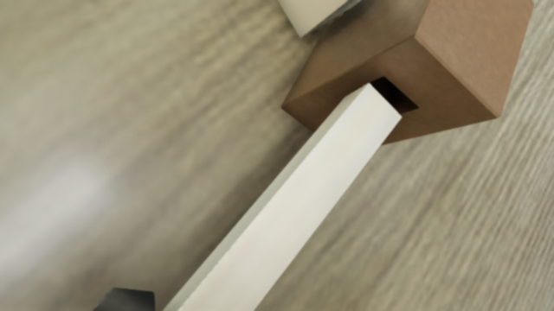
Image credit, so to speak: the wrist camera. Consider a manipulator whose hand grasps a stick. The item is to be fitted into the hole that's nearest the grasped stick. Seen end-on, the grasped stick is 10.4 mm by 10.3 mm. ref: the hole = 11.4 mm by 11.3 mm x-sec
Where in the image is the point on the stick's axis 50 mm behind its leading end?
[219, 294]
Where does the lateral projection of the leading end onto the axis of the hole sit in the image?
[378, 110]
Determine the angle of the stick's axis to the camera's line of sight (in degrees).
57°
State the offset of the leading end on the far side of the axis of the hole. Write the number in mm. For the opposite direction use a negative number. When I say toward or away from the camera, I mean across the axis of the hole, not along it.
-1
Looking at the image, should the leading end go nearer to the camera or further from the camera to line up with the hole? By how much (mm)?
further, 1 mm
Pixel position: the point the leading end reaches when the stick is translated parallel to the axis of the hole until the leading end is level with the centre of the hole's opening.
[377, 94]
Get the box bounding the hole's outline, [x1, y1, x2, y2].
[349, 75, 419, 119]
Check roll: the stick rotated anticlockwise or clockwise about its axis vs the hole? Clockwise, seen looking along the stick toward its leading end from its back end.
anticlockwise
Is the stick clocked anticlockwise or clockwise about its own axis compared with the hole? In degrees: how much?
anticlockwise, 7°
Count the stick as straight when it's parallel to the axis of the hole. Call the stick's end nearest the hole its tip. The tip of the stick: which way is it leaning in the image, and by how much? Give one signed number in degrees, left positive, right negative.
-12°
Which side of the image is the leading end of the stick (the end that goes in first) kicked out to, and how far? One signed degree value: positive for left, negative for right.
-12°
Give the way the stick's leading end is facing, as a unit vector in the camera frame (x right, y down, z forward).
[0.62, -0.72, 0.31]
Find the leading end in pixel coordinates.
[372, 106]
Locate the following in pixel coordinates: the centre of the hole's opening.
[383, 99]
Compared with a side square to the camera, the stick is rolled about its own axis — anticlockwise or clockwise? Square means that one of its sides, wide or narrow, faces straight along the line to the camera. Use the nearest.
clockwise
